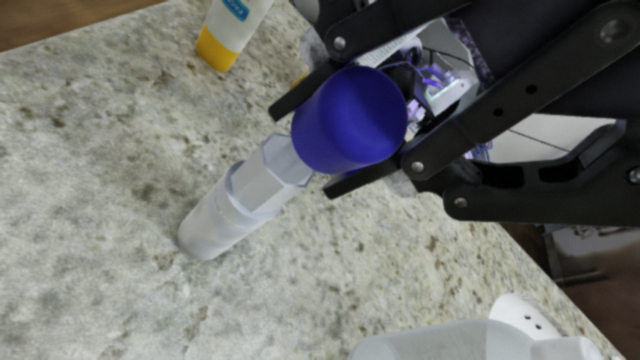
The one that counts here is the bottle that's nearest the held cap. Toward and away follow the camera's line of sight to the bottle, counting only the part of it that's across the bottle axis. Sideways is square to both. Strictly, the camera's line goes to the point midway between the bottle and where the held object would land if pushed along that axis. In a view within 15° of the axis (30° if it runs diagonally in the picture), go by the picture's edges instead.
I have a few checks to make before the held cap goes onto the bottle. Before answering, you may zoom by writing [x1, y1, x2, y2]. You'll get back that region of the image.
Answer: [150, 0, 390, 240]
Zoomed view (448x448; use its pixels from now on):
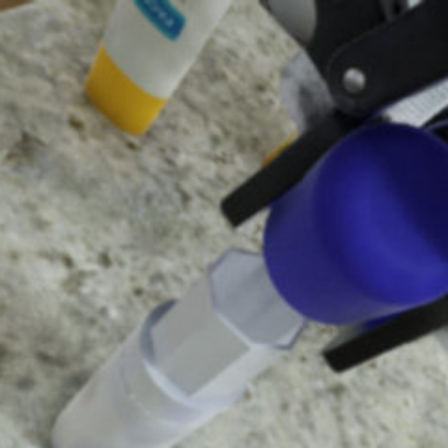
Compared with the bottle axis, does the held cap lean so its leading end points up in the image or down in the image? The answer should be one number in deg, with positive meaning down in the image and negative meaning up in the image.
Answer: -5
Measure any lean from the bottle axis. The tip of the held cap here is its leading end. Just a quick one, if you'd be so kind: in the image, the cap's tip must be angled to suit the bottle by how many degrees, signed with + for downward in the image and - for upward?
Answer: +5°
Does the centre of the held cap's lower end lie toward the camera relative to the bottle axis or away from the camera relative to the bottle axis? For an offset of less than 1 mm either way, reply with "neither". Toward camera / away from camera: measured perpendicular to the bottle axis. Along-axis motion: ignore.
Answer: Away
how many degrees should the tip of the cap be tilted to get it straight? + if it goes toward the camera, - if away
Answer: +27°
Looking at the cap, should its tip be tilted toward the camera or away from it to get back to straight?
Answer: toward
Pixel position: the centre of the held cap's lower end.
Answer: [335, 250]
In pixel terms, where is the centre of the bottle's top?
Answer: [259, 297]
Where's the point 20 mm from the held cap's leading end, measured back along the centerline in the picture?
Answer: [375, 228]
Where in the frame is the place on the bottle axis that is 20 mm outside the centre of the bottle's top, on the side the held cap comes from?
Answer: [307, 256]
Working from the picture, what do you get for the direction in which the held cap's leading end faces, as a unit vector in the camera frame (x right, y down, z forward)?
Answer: [-0.38, 0.09, 0.92]
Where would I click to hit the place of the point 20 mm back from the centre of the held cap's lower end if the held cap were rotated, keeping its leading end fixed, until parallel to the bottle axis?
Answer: [394, 201]
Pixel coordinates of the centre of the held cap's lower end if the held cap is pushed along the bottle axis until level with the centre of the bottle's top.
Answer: [284, 293]
